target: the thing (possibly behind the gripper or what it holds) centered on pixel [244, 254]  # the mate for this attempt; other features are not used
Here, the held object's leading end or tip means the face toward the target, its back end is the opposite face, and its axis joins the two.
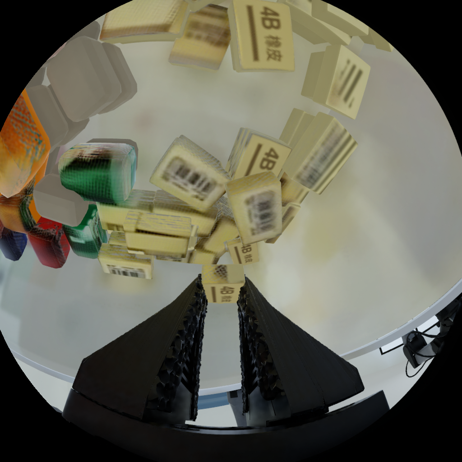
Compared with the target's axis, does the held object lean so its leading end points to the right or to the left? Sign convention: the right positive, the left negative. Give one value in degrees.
7
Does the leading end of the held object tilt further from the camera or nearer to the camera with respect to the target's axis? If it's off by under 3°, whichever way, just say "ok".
ok
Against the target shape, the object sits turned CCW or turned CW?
CW
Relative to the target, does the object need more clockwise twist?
No.
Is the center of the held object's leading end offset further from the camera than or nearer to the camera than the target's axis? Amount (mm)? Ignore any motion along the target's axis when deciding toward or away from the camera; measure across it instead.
2.2 mm nearer
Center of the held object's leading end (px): (222, 277)
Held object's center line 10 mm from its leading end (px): (223, 293)
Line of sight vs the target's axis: 56°
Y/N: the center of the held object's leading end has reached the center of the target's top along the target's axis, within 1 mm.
No
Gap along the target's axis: 13.9 mm
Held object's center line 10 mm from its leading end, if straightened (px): (225, 293)
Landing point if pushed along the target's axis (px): (219, 258)
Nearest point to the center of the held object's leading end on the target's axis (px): (250, 273)
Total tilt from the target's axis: 7°
